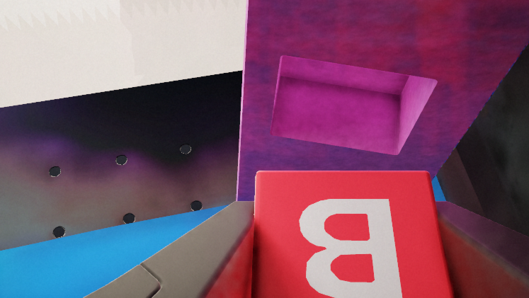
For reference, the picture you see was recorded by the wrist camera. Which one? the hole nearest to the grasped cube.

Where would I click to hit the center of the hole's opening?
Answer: (345, 110)
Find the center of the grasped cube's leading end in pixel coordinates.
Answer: (336, 217)
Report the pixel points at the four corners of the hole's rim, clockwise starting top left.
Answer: (280, 54), (438, 79), (397, 155), (269, 134)
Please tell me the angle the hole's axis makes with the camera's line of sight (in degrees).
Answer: 56°
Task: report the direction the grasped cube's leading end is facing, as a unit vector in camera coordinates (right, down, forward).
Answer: [0.01, -0.76, 0.65]
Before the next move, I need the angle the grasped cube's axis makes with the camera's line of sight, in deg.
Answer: 56°
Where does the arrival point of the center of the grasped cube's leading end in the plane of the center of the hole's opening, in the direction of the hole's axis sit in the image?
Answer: (348, 98)
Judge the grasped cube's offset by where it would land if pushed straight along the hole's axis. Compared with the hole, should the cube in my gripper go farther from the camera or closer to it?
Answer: It should go farther from the camera.
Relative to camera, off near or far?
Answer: Near
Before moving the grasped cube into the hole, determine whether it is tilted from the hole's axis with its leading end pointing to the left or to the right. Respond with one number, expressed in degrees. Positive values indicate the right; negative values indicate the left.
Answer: -8
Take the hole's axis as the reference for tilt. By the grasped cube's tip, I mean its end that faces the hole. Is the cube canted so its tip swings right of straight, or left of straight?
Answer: Left
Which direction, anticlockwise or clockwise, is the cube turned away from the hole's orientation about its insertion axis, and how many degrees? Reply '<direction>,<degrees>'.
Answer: anticlockwise,6
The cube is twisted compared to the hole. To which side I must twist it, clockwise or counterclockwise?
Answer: Clockwise
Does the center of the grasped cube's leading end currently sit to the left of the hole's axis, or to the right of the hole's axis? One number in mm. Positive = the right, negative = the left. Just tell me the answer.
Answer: +0.4
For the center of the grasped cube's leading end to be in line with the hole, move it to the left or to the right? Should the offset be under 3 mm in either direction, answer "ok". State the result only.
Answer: ok
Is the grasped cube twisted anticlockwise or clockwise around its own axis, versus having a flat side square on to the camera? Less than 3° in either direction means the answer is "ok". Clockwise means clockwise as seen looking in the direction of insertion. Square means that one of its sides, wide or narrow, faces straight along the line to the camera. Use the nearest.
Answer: clockwise
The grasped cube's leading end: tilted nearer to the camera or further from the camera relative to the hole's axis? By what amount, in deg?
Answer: further, 10°
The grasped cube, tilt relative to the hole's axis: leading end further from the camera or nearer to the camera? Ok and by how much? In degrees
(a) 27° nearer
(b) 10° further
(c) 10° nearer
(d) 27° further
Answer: b
